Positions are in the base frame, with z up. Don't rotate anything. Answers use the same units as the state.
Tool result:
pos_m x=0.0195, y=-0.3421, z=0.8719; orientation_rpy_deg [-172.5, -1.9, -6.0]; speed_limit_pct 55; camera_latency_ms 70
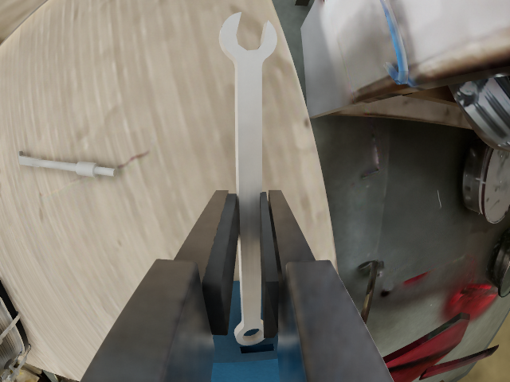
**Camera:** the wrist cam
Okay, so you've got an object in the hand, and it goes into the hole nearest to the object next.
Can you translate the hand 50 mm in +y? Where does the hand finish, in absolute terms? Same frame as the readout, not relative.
x=0.0195, y=-0.2921, z=0.8719
